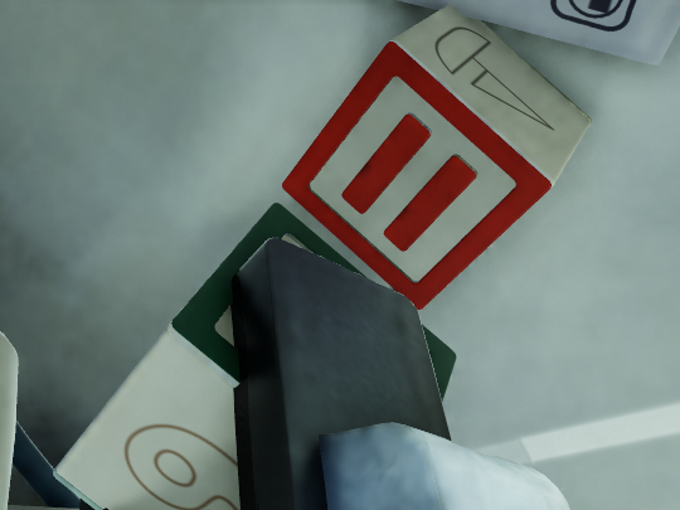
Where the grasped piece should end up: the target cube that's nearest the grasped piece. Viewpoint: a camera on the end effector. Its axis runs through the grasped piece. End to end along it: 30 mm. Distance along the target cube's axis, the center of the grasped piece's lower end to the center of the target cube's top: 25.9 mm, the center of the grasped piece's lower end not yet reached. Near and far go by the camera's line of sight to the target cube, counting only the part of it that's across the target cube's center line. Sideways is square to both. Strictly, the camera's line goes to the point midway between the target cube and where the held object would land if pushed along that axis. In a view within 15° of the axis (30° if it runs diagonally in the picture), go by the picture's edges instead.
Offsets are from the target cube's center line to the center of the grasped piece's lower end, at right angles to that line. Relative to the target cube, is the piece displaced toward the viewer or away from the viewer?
Away from the viewer
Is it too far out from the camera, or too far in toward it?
Too far out from the camera, 14.2 mm.
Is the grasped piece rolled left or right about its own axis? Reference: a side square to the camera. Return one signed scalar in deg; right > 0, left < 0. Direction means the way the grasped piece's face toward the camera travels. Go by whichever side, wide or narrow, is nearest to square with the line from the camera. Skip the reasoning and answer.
11
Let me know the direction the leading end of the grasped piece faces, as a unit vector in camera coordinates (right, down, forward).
[0.36, -0.53, 0.77]
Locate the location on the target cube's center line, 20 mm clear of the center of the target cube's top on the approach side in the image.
[354, 240]
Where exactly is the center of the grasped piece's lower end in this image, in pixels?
[299, 347]
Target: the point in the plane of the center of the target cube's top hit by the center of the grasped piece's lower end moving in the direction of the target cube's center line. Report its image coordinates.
[369, 266]
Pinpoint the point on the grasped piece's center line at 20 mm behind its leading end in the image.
[245, 437]
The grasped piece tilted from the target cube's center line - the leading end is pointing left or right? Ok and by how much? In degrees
6° left
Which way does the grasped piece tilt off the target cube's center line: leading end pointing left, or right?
left
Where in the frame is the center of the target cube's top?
[405, 186]
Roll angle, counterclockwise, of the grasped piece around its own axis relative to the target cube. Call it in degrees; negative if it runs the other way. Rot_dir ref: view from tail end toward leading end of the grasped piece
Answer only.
-1
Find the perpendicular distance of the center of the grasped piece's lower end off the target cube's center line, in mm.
14.8
